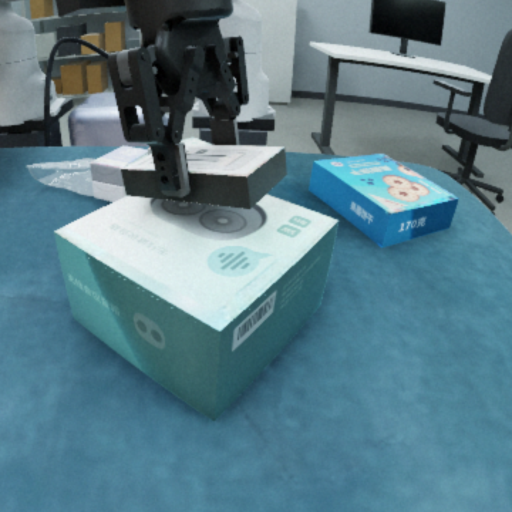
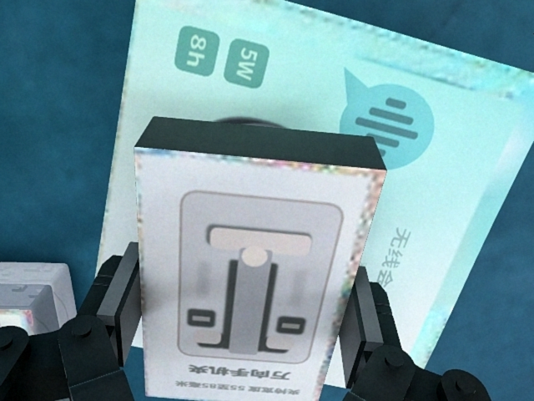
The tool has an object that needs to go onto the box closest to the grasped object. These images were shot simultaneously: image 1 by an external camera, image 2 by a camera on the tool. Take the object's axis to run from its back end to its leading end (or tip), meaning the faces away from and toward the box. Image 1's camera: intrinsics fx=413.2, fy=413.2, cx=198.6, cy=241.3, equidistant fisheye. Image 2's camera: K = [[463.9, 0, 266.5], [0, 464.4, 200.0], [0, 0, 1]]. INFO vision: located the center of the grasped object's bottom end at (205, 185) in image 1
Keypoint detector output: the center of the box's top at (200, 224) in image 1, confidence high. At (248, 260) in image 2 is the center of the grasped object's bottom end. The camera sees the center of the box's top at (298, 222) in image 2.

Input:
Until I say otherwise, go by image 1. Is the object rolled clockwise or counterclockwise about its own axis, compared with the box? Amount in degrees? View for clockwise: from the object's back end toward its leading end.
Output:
Counterclockwise, 8 deg

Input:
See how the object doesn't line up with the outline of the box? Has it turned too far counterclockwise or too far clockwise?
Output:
counterclockwise

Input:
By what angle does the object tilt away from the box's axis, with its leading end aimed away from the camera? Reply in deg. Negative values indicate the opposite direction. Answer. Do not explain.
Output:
-6

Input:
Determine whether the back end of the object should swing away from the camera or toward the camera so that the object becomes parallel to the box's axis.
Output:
Toward

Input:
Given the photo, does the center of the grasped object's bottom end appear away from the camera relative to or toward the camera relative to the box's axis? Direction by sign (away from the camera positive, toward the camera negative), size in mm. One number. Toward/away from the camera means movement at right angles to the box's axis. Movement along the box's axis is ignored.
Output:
20.7

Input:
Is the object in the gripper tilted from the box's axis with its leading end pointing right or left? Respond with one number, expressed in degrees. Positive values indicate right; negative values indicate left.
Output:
8

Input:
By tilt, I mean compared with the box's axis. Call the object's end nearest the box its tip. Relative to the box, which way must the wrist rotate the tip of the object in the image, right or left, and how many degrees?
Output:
Left, 8 degrees
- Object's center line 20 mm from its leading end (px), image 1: (202, 160)
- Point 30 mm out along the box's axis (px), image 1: (200, 189)
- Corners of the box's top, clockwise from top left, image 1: (52, 231), (188, 167), (340, 219), (221, 333)
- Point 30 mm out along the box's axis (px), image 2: (304, 256)
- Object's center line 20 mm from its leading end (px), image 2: (245, 297)
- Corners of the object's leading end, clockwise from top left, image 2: (152, 111), (373, 136), (316, 365), (158, 350)
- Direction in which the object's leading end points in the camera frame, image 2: [0.03, -0.53, 0.85]
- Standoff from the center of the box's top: 23.7 mm
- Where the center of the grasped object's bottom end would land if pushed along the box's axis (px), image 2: (250, 233)
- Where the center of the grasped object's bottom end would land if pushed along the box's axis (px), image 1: (205, 211)
